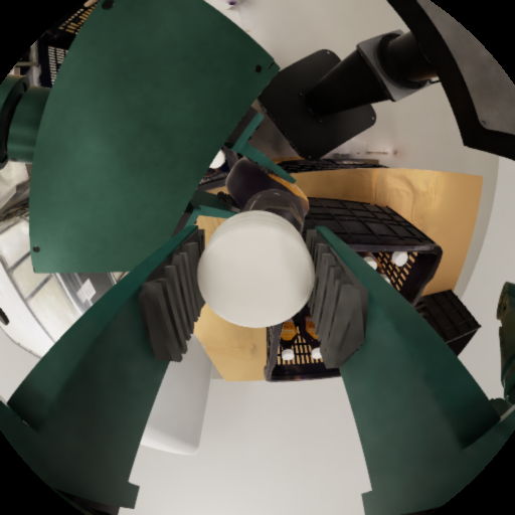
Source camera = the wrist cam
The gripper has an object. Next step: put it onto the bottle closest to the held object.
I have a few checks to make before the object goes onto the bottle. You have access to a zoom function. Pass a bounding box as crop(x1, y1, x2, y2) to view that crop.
crop(160, 150, 330, 320)
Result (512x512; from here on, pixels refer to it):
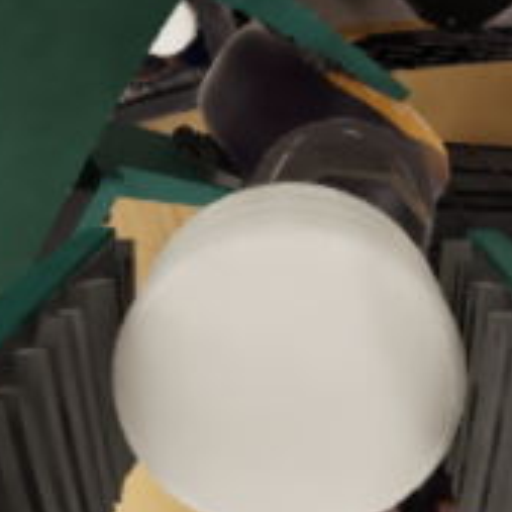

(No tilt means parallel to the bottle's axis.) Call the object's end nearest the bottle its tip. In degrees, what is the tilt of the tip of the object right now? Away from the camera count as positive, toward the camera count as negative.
+7°

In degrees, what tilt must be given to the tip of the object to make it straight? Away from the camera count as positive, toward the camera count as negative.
-7°

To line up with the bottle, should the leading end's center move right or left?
right

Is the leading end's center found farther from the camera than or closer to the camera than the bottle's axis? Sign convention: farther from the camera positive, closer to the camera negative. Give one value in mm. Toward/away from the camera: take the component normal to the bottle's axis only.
-6.1

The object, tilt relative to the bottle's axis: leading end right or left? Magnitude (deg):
left, 1°

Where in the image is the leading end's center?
[290, 327]

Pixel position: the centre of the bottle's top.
[348, 248]

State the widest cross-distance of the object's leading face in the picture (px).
291 px

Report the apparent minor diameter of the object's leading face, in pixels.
266 px

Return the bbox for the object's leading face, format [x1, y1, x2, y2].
[145, 182, 436, 448]

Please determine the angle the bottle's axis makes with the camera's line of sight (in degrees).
25°

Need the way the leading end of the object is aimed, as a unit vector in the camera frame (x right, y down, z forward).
[0.00, -0.40, 0.92]

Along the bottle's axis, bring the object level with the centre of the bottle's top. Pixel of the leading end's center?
[294, 220]
